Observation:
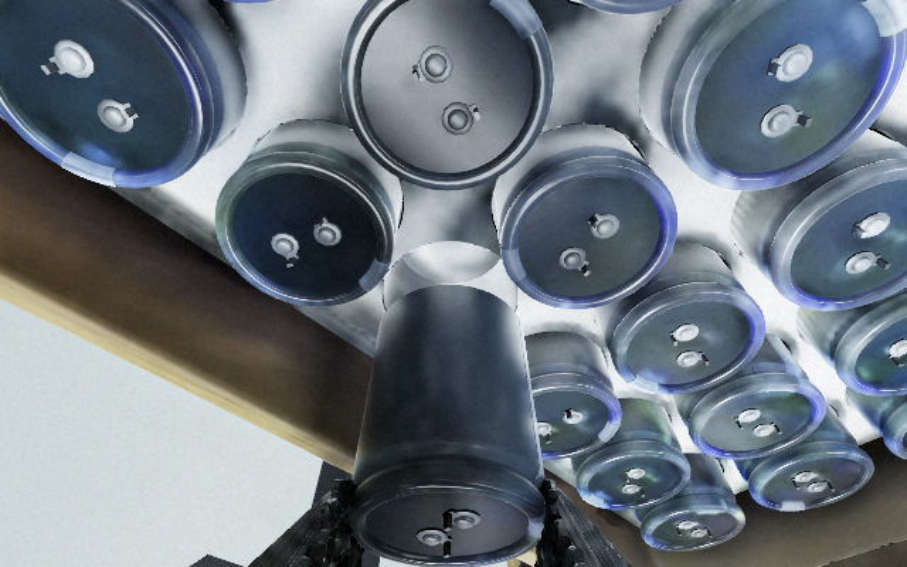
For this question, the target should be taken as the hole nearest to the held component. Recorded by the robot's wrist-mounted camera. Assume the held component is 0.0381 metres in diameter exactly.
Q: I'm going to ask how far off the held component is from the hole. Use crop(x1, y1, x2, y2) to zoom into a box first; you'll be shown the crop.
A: crop(210, 107, 670, 567)
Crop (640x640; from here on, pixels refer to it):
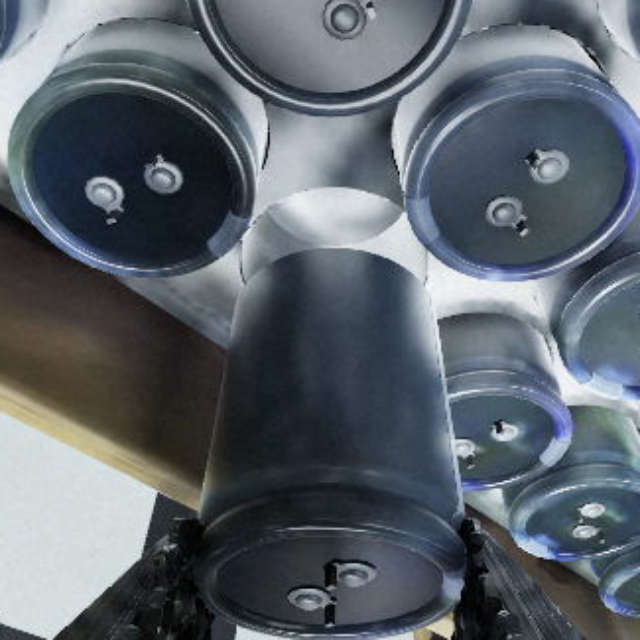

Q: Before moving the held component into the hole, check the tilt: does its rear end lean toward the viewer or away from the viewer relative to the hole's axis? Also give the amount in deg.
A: 4 degrees away

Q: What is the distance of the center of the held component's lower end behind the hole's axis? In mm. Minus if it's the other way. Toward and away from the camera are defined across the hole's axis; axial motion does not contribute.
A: 0

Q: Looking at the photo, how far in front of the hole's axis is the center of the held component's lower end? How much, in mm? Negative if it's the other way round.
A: 0

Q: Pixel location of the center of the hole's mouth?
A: [334, 268]

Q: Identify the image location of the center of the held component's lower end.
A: [335, 318]

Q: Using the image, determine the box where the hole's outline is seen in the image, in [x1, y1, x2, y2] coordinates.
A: [241, 189, 427, 335]

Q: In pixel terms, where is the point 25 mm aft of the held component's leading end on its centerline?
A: [333, 431]

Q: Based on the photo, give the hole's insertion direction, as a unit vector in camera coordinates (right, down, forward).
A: [0.00, -0.60, 0.80]

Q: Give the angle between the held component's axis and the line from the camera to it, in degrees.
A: 47

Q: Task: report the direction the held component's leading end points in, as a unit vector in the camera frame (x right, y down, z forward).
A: [0.01, -0.65, 0.76]

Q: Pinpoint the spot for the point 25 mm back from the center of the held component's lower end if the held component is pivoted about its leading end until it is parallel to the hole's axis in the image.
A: [334, 425]
